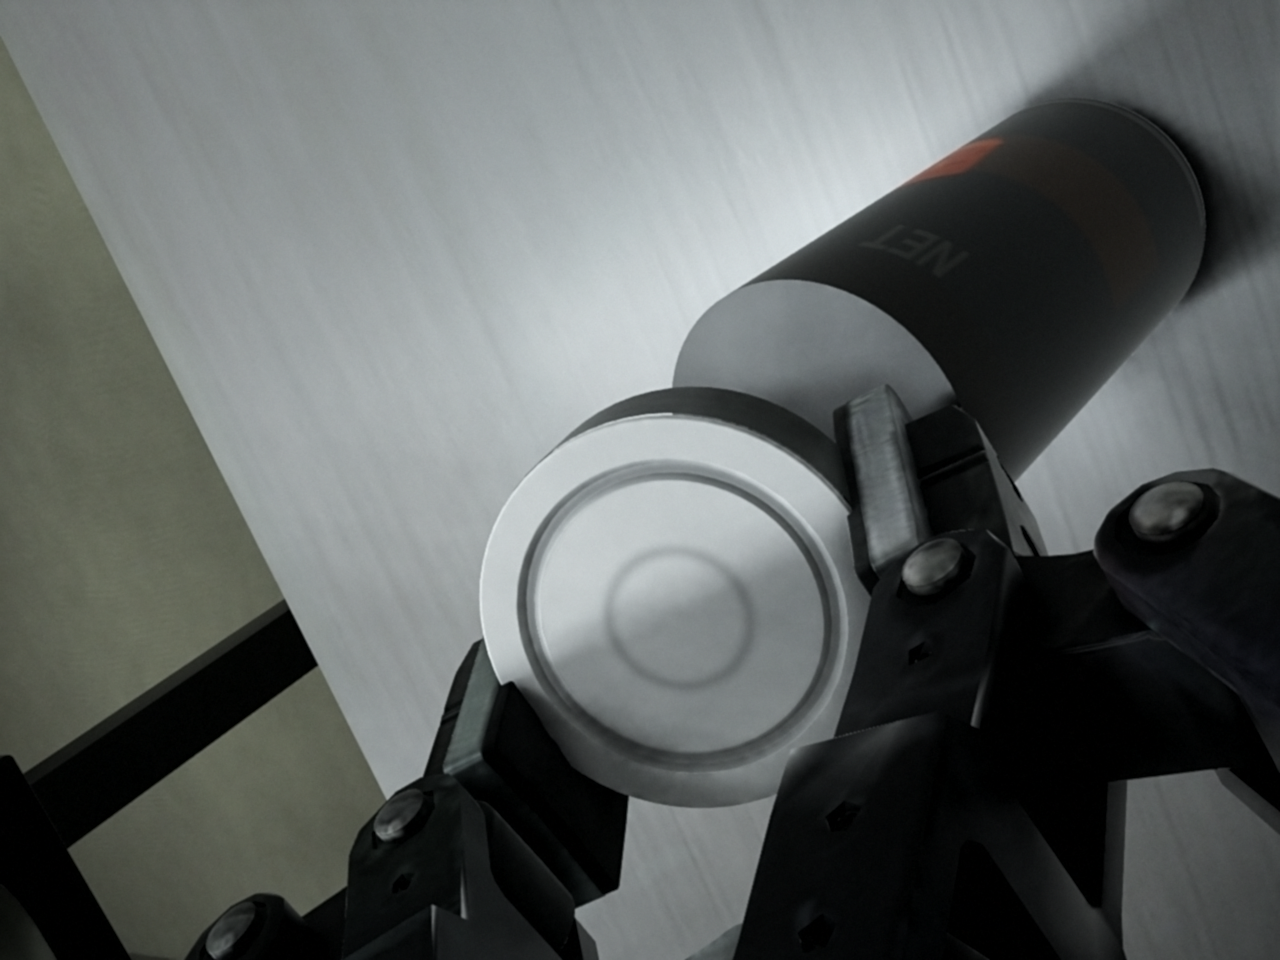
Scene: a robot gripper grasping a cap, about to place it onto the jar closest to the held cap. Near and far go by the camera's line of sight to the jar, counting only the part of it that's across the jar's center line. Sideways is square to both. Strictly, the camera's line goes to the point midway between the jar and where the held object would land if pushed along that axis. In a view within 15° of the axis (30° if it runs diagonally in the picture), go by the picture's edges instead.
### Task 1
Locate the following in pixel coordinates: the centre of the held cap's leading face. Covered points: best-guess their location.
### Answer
(701, 575)

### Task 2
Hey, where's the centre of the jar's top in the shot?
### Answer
(813, 443)

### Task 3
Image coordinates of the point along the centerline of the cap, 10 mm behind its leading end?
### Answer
(683, 609)

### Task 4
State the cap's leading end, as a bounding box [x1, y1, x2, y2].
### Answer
[516, 386, 897, 751]

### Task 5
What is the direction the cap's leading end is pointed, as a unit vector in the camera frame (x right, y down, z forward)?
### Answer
[0.22, -0.27, 0.94]

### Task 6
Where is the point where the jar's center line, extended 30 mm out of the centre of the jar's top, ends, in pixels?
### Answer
(674, 561)

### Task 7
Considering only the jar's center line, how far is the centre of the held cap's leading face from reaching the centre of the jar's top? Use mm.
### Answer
27 mm

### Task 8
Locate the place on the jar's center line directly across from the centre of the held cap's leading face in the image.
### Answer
(689, 548)

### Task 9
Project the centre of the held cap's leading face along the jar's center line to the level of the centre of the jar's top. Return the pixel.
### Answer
(823, 468)

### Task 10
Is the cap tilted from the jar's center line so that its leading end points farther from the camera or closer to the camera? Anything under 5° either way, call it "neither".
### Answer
Farther

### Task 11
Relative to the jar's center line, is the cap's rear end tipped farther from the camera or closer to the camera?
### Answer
Closer

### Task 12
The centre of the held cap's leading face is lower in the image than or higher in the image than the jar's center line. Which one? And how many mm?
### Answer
3 mm lower
